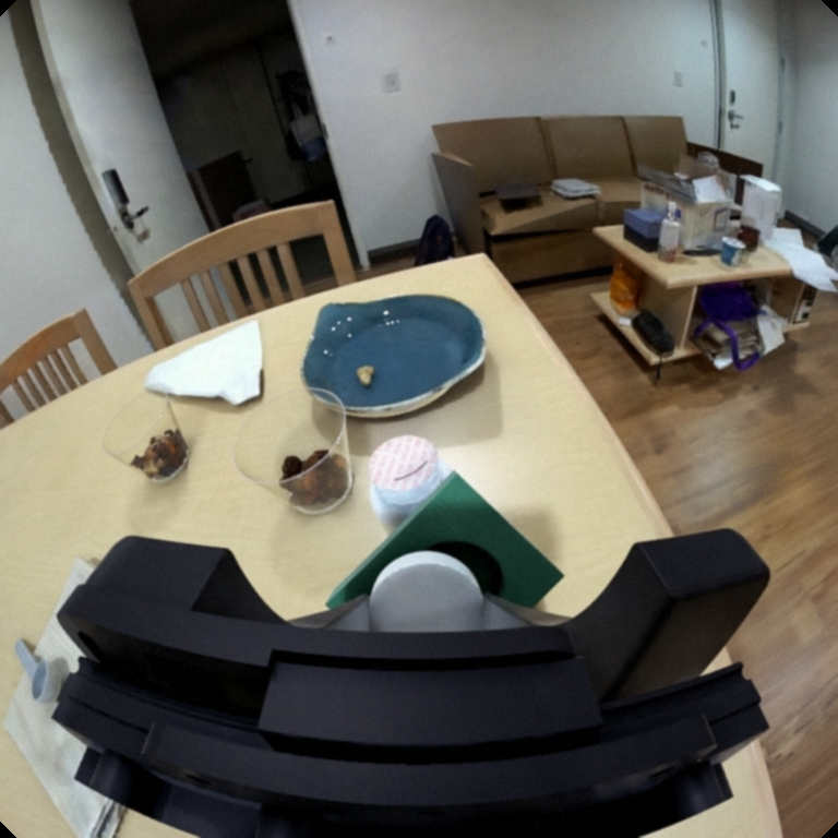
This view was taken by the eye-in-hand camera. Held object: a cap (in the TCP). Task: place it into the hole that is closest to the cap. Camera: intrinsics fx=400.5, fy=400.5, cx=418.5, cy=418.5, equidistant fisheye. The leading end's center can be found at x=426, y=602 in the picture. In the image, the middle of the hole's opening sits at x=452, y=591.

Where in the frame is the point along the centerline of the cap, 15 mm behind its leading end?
x=426, y=616
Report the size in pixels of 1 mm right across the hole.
2.3
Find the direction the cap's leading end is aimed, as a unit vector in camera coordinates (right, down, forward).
[0.00, 0.09, 1.00]
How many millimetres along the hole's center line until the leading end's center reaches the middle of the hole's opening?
11.3 mm
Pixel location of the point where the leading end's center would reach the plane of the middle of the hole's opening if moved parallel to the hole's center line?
x=426, y=592
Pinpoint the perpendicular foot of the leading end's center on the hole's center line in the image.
x=454, y=601
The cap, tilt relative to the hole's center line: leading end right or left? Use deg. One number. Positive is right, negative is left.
-1
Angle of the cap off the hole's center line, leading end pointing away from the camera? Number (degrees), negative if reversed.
+3
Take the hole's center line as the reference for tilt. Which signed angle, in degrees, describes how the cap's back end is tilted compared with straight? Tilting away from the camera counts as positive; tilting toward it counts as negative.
-3°
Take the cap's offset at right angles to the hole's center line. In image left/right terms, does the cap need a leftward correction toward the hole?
No
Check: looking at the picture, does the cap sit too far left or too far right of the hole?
Too far left
